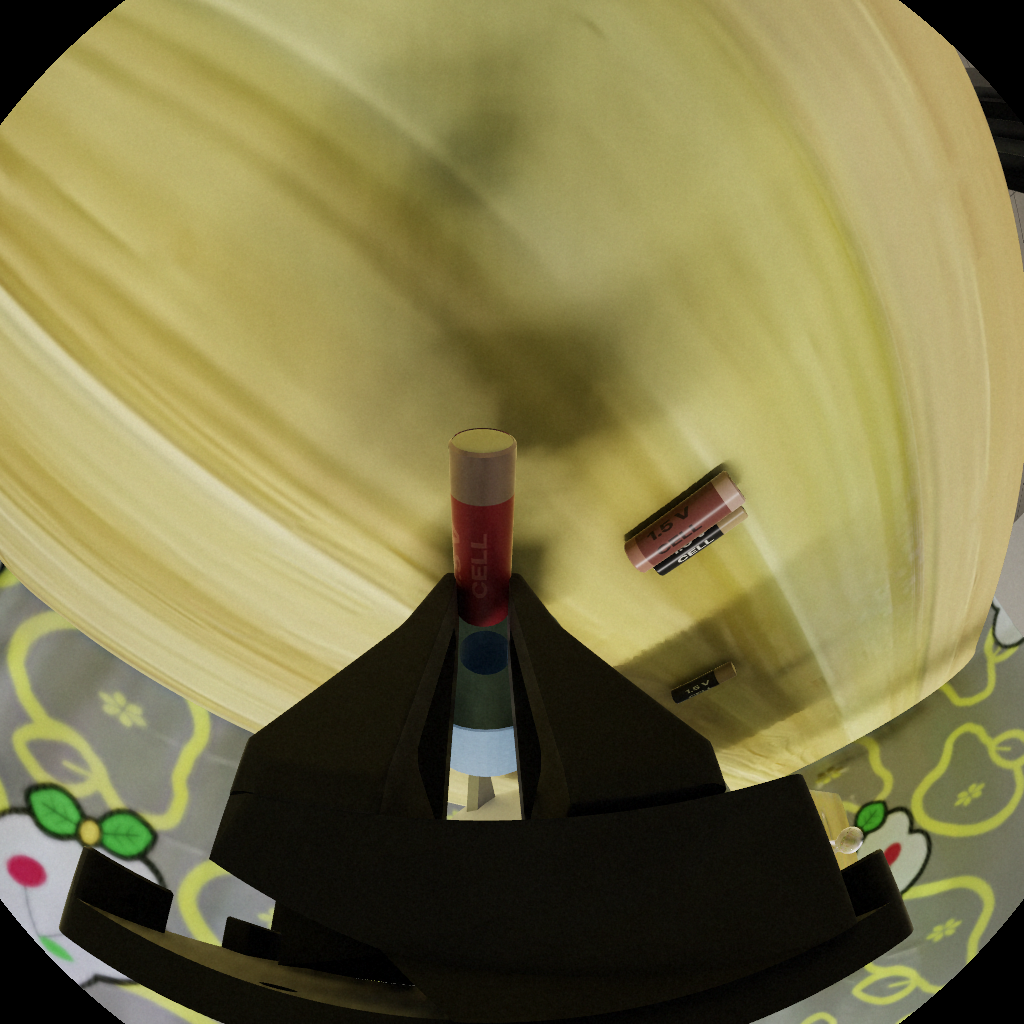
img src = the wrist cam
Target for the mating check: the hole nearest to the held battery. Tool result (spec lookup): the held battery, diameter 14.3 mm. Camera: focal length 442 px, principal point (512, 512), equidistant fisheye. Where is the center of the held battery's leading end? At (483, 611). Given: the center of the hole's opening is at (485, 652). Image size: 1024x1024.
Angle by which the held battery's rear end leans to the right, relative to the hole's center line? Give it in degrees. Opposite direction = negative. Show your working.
Leading end at (483, 611)
50 mm back along its center line: (482, 441)
If it were straight, that would be at (483, 453)
The difference has a component of 1.0 px to the left
At about 4.9 px/mm, that's 1.0 / 4.9 = 0.2 mm
Its rear end leans asin(0.2 / 50) = 0° that way
=> 0
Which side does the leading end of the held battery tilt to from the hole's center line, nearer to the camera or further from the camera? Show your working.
Leading end at (483, 611)
50 mm back along its center line: (482, 441)
If it were straight, that would be at (483, 453)
The difference has a component of 12.6 px further from the camera
At about 2.49 px/mm, that's 12.6 / 2.49 = 5.1 mm
Its rear end leans asin(5.1 / 50) = 6° that way, so its leading end points nearer to the camera
=> nearer
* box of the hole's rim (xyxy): [459, 630, 512, 674]
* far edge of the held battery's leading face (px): (483, 594)
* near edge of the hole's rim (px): (485, 674)
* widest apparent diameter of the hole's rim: 53 px
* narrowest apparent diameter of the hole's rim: 44 px
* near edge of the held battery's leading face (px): (483, 630)
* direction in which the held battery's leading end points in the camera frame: [-0.04, 0.84, 0.55]
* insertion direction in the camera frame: [-0.04, 0.78, 0.63]
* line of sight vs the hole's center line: 33°
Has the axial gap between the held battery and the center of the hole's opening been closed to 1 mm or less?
no
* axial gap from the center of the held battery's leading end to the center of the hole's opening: 23.8 mm
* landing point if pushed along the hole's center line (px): (483, 657)
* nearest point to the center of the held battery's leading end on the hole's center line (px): (485, 605)
